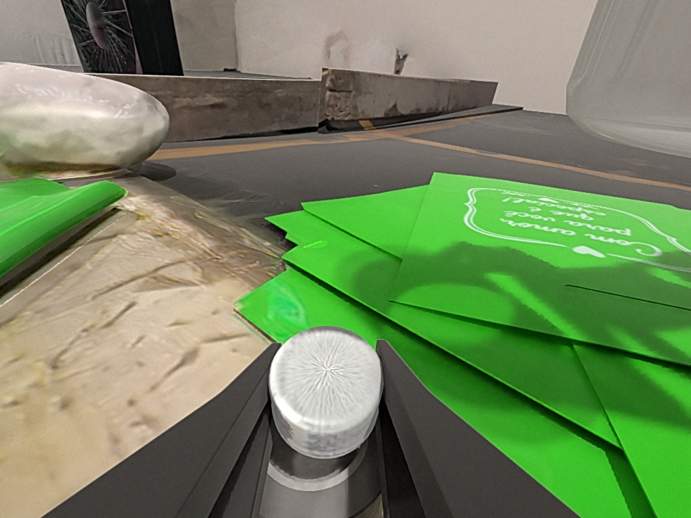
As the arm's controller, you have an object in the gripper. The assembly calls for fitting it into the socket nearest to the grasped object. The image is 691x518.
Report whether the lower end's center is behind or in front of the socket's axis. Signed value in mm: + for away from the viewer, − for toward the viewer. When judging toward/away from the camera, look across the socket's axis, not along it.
-3
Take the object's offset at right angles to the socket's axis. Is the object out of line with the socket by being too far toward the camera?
Yes
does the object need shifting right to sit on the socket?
no
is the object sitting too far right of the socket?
yes
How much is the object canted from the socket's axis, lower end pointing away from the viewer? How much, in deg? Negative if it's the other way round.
+13
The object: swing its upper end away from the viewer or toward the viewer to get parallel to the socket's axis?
Away
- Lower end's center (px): x=326, y=400
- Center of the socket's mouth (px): x=312, y=430
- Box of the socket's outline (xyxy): [262, 390, 361, 482]
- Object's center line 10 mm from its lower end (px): x=326, y=384
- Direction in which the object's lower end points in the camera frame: [-0.05, 0.73, 0.68]
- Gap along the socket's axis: 19 mm
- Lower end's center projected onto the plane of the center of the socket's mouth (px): x=324, y=438
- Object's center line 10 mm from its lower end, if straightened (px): x=327, y=377
